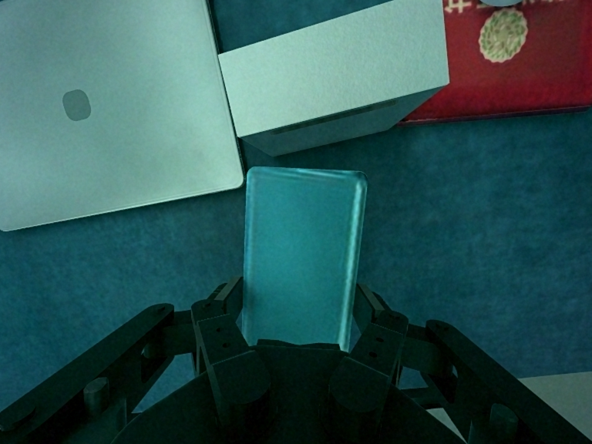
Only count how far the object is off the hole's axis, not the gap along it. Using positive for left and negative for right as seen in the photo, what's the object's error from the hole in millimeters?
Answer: +20.2 mm
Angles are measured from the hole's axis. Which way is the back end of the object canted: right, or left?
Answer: It's canted left.
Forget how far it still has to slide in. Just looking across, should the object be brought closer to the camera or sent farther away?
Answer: farther away
